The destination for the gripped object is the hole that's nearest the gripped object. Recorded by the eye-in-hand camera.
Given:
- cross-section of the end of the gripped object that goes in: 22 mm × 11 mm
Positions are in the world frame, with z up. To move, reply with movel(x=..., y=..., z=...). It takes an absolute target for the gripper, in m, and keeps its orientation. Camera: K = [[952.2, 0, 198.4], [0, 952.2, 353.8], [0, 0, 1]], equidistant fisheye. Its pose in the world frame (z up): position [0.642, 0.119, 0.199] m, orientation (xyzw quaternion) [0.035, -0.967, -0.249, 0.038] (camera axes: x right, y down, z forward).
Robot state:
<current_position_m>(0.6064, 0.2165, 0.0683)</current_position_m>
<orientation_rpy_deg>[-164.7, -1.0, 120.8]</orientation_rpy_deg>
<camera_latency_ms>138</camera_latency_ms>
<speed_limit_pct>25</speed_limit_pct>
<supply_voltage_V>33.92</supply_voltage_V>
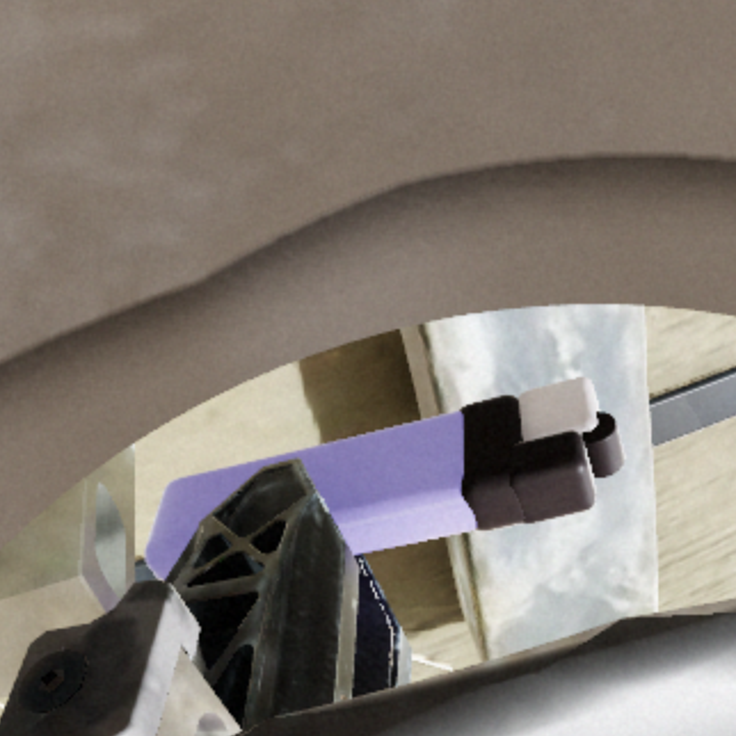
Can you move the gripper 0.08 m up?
movel(x=0.6064, y=0.2165, z=0.1483)
